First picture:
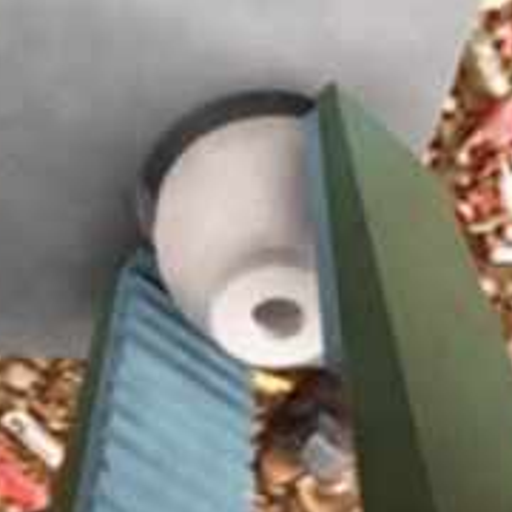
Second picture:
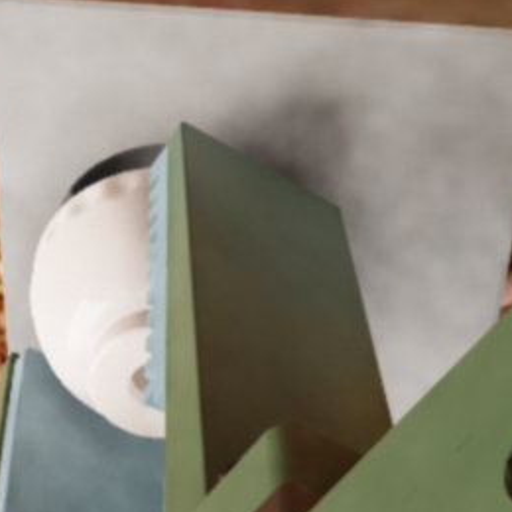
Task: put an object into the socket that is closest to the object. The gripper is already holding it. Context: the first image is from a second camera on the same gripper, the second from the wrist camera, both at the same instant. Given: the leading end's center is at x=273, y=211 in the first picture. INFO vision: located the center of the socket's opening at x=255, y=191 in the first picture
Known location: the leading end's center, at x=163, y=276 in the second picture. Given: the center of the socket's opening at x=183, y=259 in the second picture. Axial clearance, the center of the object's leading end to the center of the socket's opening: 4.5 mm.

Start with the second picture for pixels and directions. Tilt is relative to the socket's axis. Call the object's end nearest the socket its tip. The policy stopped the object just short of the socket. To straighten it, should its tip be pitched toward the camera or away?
Its tip should be pitched toward the camera.

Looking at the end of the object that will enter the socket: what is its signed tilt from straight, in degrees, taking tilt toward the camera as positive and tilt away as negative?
-2°

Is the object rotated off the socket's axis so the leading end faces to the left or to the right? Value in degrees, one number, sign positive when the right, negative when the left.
-7

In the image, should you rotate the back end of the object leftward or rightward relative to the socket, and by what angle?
Leftward, 7°
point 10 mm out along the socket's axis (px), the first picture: x=265, y=232
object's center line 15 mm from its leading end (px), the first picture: x=275, y=279
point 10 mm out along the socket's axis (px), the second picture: x=173, y=303
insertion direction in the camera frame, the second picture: [0.17, -0.58, 0.80]
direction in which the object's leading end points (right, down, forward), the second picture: [0.04, -0.57, 0.82]
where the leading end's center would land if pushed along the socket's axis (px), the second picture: x=168, y=256
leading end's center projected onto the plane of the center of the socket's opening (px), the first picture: x=268, y=193
